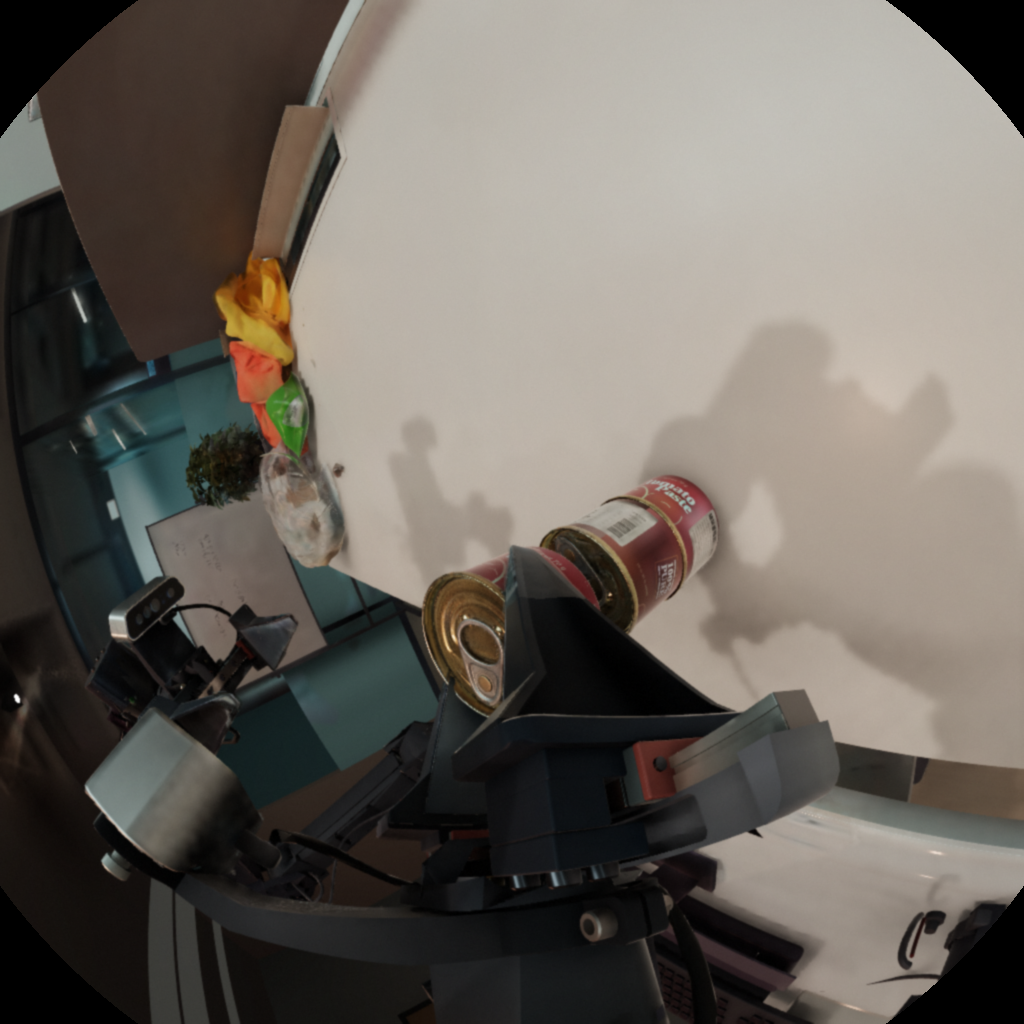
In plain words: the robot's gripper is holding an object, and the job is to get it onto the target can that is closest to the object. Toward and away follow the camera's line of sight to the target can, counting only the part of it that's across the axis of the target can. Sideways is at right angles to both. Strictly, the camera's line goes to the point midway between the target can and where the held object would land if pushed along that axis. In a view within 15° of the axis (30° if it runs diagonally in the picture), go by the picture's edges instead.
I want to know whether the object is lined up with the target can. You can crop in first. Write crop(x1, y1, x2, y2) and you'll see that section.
crop(450, 480, 700, 730)
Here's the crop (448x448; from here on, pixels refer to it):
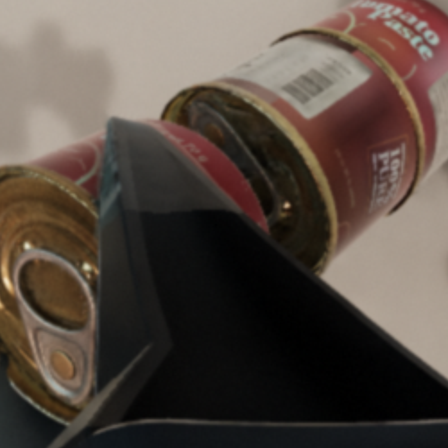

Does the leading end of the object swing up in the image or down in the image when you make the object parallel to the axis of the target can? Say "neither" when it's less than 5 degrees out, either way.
neither

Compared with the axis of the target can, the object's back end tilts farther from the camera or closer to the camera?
closer

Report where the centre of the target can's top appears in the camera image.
(235, 195)

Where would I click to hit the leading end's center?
(172, 234)

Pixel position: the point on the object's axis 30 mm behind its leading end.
(78, 291)

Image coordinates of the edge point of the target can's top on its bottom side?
(301, 293)

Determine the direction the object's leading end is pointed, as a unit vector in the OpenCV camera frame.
[0.65, -0.20, 0.73]

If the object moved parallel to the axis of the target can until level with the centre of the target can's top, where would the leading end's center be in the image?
(234, 193)
